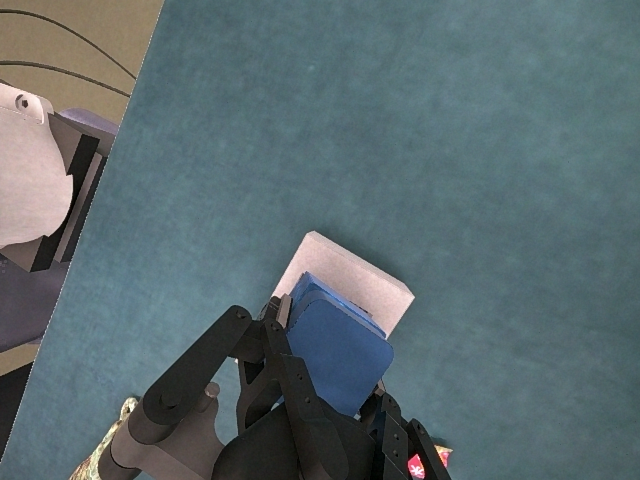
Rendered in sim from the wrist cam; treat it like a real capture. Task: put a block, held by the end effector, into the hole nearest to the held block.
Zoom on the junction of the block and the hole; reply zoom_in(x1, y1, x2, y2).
zoom_in(200, 150, 440, 390)
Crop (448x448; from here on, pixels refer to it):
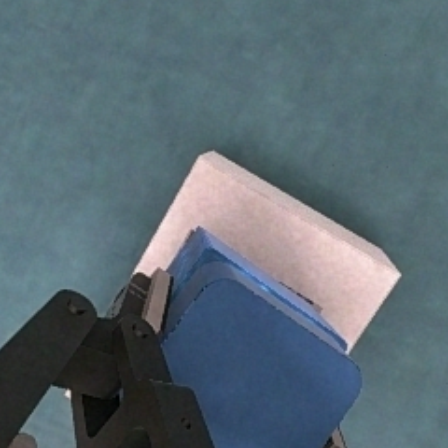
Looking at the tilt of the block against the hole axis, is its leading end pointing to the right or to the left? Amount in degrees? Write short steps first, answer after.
Leading end at (213, 327)
50 mm back along its center line: (234, 394)
If it were straight, that would be at (188, 400)
The difference has a component of 42.0 px to the right
At about 3.27 px/mm, that's 42.0 / 3.27 = 12.8 mm
Its back end leans asin(12.8 / 50) = 15° that way, so its leading end points to the left
=> left, 15°
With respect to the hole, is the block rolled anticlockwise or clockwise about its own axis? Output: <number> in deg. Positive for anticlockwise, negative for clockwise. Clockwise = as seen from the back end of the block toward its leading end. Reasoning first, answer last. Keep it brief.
Across its leading end, its midline runs from (169, 389) to (257, 266)
Matched to the hole, that would run from (176, 393) to (250, 262)
So it's rolled about 7° clockwise
=> -7
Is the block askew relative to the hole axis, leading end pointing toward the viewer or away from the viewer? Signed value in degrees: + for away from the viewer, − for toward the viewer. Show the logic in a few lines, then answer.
Leading end at (213, 327)
50 mm back along its center line: (234, 394)
If it were straight, that would be at (188, 400)
The difference has a component of 17.9 px toward the viewer
At about 3.0 px/mm, that's 17.9 / 3.0 = 6.0 mm
Its back end leans asin(6.0 / 50) = 7° that way, so its leading end points away from the viewer
=> 7
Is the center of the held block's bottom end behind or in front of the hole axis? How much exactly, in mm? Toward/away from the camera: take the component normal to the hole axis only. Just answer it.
in front, 7.8 mm
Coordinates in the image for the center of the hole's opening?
(218, 329)
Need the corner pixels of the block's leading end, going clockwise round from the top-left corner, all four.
(198, 224), (314, 306), (228, 427), (106, 350)
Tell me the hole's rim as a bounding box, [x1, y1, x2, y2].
[121, 228, 323, 427]
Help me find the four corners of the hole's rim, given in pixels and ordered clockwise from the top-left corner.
(190, 228), (323, 308), (245, 427), (121, 348)
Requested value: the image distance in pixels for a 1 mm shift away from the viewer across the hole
2.1
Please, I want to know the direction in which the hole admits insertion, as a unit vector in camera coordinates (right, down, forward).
[0.13, -0.09, 0.99]
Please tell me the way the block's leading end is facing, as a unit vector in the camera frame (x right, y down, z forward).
[-0.15, -0.06, 0.99]
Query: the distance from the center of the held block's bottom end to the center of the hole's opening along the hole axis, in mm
15.7 mm
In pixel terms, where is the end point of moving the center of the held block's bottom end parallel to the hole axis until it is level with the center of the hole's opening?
(219, 312)
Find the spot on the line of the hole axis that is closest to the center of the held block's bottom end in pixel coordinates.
(213, 346)
